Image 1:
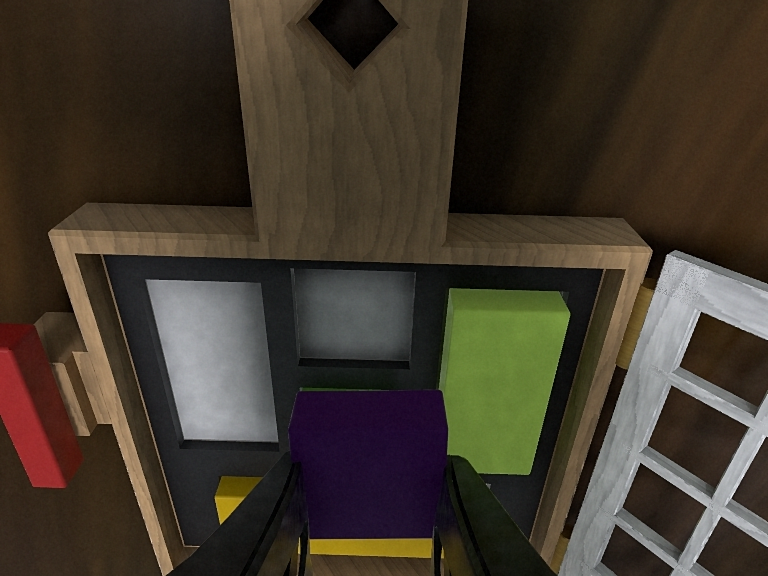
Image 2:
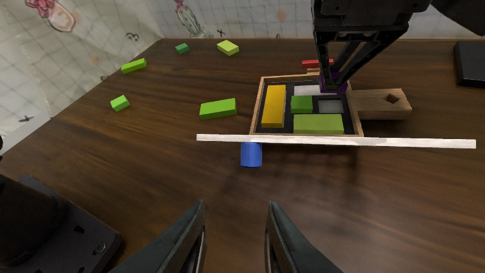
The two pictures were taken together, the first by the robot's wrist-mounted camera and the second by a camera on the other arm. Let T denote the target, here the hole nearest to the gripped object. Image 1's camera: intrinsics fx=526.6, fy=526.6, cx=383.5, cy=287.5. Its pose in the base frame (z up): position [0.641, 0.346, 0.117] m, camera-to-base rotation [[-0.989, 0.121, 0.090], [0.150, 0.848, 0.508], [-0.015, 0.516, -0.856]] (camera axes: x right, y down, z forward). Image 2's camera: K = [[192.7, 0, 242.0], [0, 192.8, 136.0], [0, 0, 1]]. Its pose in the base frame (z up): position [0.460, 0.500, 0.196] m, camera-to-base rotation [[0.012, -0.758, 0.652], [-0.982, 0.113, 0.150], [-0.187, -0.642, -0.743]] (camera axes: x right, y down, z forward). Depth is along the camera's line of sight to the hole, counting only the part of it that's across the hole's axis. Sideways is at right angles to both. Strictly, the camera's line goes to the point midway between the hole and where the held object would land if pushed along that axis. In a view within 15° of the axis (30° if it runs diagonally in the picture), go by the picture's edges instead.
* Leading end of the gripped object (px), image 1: (371, 444)
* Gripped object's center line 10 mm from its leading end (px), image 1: (370, 483)
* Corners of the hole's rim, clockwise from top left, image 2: (317, 98), (341, 97), (344, 112), (319, 113)
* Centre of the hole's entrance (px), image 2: (330, 105)
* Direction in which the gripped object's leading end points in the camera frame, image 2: [0.11, 0.63, 0.77]

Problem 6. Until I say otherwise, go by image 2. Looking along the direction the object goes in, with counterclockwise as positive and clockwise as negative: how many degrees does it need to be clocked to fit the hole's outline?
-2°

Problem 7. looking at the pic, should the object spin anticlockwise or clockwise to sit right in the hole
clockwise
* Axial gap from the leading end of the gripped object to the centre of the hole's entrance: 35 mm
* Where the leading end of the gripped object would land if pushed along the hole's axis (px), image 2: (326, 108)
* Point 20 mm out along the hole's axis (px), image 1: (347, 374)
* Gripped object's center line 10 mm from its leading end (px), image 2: (333, 78)

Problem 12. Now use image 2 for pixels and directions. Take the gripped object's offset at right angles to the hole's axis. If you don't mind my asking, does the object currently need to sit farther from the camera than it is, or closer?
farther
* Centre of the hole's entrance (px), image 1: (353, 321)
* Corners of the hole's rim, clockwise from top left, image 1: (289, 267), (416, 271), (410, 369), (297, 366)
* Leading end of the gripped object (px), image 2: (331, 86)
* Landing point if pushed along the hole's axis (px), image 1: (376, 338)
